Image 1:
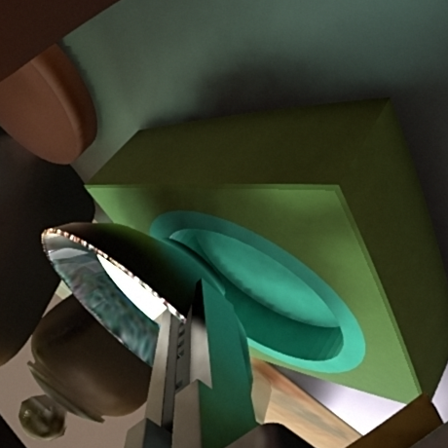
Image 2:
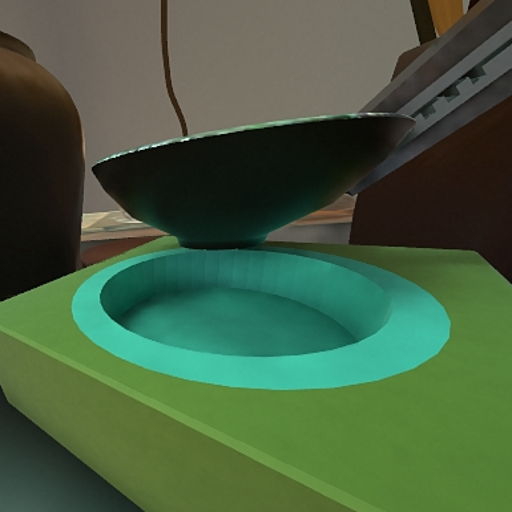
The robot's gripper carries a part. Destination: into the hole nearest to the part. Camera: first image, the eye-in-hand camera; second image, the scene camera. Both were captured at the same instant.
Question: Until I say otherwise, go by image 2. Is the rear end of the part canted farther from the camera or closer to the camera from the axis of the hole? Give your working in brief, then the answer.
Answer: If it were straight, the part would be seen about 77° from end-on
It's seen about 80° from end-on
Its rear end leans 80 - 77 = 3° farther from the camera, so its leading end points closer to the camera
So: Farther

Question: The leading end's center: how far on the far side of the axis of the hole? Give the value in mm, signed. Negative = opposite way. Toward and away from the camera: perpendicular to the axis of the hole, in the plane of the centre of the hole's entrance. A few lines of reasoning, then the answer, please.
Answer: Image 2: leading end at (219,241), hole at (223,281)
Image 1: leading end at (190,268), hole at (250,301)
Let g be the gap along the axis, d the offset away from image 2's camera, and s the offset to the right in image 2
s ≈ -1.8 mm
In image 2 it looks 14.2 mm out along the axis: 0.93 g + 0.36 d = 14.2
In image 1 it looks -22.9 mm across the axis (right is positive): -0.91 d + 0.42 s = -22.9
Solving: g = 5.8 mm, d = 24.3 mm
So: 24.3
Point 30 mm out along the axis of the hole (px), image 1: (203,370)
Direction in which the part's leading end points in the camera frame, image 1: [0.60, -0.68, 0.41]
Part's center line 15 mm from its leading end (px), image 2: (222,196)
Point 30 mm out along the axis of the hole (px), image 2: (232,163)
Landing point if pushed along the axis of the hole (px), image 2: (218,258)
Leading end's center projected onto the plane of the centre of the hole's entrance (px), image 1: (200,255)

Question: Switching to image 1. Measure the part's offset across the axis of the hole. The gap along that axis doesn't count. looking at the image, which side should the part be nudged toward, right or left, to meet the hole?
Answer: right

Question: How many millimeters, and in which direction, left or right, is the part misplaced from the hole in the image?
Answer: 23.4 mm, left
